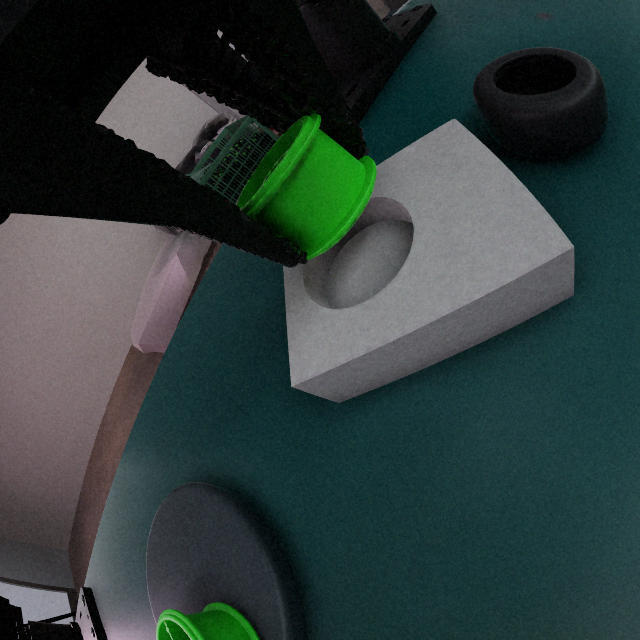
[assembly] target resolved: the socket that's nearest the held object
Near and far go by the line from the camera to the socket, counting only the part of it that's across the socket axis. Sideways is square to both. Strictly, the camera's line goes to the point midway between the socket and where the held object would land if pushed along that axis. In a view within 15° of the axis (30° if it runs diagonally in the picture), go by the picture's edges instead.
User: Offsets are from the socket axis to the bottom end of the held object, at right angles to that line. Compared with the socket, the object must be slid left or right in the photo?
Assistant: Left

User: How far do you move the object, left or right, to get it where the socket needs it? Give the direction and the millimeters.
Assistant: 4.0 mm left

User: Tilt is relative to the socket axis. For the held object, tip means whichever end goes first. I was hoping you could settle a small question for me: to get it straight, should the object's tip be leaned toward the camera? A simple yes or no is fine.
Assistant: No

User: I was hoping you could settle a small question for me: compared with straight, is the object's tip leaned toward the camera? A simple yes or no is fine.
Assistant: Yes

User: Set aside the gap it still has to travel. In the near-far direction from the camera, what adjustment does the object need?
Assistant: Move it nearer the camera.

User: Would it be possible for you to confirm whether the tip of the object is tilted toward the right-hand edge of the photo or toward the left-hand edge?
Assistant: It is tilted toward the right-hand edge.

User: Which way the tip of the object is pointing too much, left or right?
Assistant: It points too much to the right.
